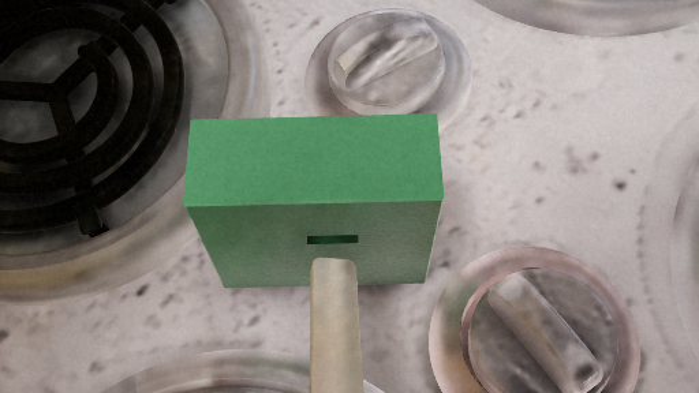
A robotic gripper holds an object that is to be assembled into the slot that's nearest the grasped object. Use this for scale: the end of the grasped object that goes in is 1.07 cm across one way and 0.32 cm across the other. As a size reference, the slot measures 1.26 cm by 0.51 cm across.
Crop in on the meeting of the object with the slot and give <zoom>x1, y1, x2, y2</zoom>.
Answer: <zoom>230, 153, 470, 393</zoom>
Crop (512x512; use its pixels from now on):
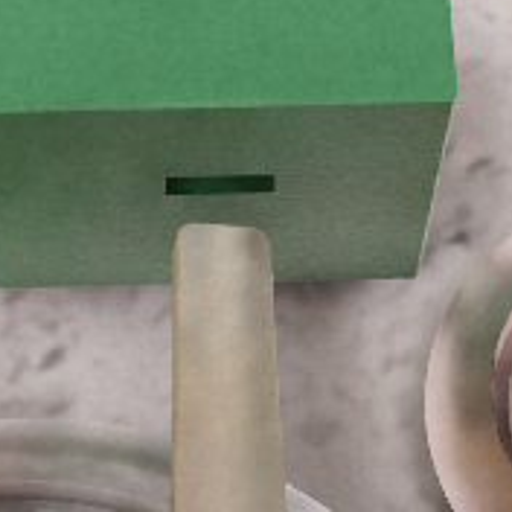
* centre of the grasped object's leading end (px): [221, 231]
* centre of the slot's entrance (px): [219, 185]
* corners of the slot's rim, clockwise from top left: [161, 177], [274, 174], [274, 192], [165, 195]
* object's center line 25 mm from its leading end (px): [221, 451]
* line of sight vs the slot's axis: 66.7 degrees
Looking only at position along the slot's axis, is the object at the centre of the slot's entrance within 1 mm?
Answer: no
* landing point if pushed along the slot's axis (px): [221, 176]
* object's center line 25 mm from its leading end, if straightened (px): [223, 456]
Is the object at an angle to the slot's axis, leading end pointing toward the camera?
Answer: no
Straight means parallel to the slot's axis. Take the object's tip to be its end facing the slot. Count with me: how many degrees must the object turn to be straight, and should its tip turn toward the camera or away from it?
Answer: 4.7 degrees, toward the camera.
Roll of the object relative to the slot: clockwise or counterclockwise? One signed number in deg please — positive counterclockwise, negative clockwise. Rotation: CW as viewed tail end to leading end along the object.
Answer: -10.4
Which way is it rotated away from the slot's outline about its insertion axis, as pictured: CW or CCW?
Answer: CW
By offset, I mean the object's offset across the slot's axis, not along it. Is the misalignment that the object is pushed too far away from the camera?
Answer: No
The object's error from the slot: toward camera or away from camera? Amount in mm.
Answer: Toward camera, 2.4 mm.
